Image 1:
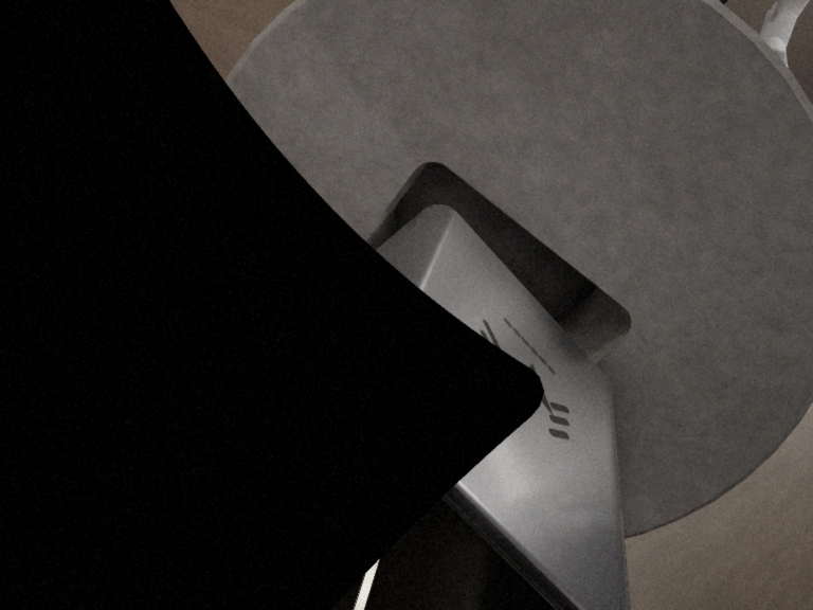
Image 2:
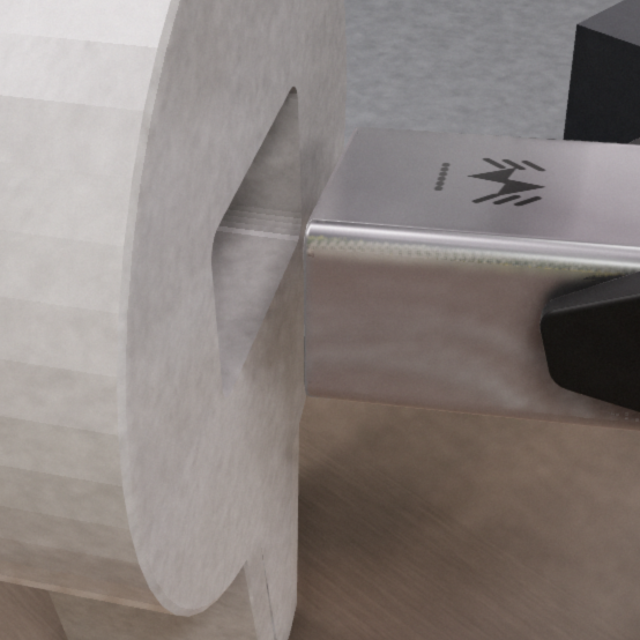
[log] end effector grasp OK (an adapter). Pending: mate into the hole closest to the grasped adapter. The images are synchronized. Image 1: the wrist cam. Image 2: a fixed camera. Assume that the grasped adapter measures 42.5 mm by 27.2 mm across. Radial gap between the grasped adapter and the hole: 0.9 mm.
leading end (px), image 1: [468, 341]
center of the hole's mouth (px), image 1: [481, 298]
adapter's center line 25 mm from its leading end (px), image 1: [445, 434]
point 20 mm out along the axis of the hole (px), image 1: [459, 354]
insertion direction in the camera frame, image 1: [0.25, -0.42, 0.87]
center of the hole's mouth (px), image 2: [261, 236]
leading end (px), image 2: [330, 254]
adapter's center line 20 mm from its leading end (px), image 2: [464, 265]
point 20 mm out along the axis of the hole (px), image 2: [394, 254]
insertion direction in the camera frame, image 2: [-0.97, -0.14, 0.21]
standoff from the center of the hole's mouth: 10 mm
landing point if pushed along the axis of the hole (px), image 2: [265, 246]
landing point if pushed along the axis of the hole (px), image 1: [478, 315]
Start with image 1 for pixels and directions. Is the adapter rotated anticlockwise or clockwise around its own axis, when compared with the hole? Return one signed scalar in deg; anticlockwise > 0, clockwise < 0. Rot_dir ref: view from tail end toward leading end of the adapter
-11.1
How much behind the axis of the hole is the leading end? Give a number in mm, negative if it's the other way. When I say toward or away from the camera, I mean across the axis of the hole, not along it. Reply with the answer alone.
3
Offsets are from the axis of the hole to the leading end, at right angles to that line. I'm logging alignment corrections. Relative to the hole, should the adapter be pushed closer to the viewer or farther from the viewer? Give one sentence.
It should be pushed closer to the viewer.
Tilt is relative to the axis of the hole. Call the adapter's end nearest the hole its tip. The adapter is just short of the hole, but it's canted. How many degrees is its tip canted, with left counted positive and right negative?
+3.2°
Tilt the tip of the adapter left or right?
Right
